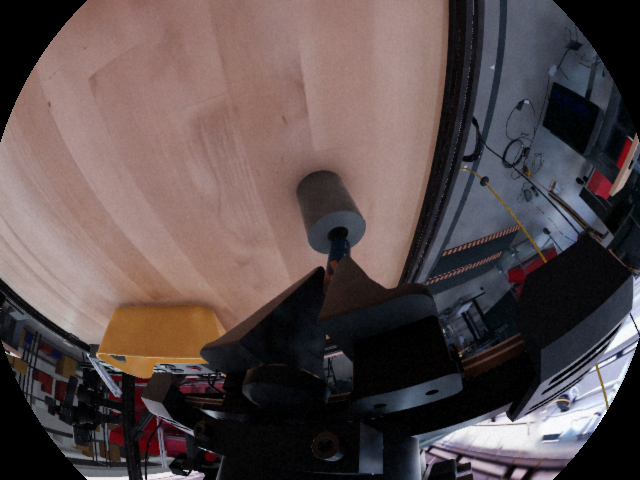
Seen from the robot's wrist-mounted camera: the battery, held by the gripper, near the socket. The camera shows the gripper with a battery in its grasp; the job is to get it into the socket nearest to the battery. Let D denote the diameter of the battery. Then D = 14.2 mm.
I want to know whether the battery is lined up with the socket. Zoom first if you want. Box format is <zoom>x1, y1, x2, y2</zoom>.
<zoom>300, 190, 400, 290</zoom>
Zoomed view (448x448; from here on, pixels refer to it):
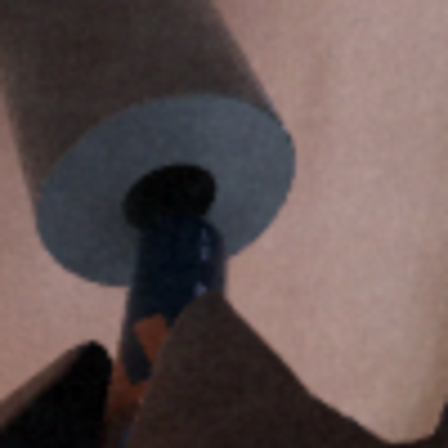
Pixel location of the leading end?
[181, 253]
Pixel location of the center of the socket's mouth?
[170, 200]
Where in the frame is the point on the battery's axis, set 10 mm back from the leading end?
[178, 284]
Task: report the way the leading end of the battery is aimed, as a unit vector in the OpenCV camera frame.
[0.13, -0.43, 0.89]
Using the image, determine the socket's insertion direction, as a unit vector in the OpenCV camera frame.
[-0.23, -0.71, 0.66]
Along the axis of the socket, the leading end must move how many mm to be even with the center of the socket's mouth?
4 mm
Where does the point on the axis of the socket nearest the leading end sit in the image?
[177, 219]
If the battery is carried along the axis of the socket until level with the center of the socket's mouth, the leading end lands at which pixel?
[173, 233]
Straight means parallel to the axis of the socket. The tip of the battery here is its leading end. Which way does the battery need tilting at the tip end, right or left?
Left
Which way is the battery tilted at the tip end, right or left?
Right
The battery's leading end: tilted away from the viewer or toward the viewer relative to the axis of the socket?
away
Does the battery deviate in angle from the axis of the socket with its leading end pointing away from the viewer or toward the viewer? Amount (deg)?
27.0 degrees away
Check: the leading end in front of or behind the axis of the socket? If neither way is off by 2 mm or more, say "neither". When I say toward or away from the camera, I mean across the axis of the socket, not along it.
behind
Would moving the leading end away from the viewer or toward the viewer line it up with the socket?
toward
